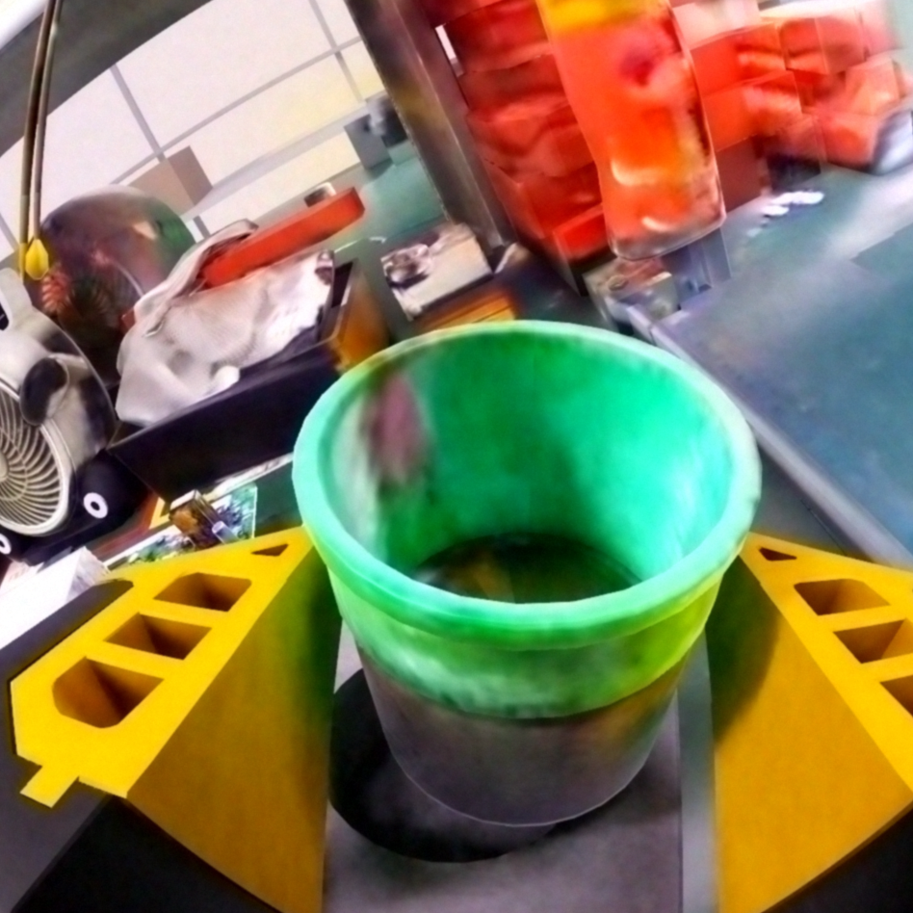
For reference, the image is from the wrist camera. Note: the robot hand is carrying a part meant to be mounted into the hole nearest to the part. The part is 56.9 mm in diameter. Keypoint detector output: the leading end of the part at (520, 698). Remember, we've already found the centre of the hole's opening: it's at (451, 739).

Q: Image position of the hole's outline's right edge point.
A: (590, 734)
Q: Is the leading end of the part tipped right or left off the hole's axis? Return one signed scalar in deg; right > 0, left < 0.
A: 1
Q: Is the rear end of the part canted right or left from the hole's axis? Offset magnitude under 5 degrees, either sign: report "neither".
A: neither
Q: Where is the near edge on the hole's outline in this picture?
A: (450, 863)
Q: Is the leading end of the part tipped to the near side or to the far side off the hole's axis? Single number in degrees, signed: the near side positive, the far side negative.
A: -10
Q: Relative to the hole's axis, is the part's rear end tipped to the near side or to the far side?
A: near side
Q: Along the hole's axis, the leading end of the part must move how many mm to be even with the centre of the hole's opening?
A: 10.3 mm
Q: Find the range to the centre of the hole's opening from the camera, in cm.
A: 13.5 cm
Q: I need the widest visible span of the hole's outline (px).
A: 277 px
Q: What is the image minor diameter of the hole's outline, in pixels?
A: 219 px
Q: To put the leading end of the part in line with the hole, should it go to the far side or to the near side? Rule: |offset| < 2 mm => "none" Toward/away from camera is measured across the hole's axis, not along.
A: near side
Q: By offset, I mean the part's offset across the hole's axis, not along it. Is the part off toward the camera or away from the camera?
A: away from the camera
